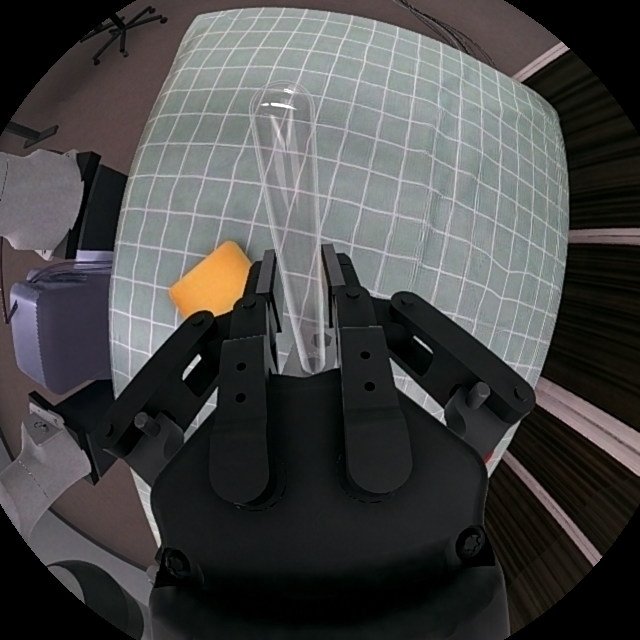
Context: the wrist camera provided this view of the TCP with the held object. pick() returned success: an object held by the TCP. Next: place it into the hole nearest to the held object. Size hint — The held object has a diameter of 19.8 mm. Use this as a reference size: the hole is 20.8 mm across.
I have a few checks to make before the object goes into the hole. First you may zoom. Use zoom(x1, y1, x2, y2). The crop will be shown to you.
zoom(270, 270, 380, 380)
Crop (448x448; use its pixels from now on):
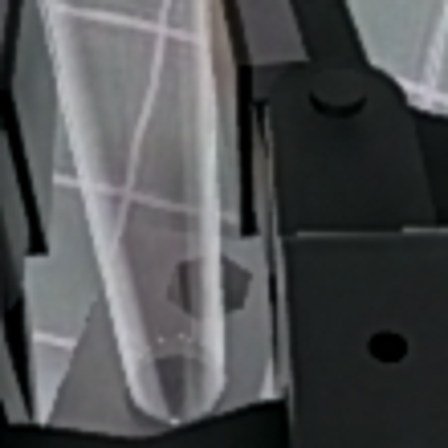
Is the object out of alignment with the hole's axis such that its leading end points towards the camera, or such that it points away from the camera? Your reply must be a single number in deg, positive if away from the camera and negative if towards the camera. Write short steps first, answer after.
If it were straight, the object would be seen about 36° from end-on
It's seen about 23° from end-on
Its rear end leans 36 - 23 = 13° towards the camera, so its leading end points away from the camera
Answer: 13
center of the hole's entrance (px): (173, 395)
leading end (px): (176, 378)
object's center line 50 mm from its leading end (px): (160, 259)
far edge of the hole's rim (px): (167, 356)
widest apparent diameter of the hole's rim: 99 px
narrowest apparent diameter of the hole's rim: 81 px
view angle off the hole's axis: 35 degrees
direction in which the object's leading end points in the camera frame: [0.03, 0.54, 0.84]
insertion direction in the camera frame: [0.07, 0.71, 0.70]
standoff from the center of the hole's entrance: 4.1 mm
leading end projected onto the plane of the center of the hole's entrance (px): (178, 390)
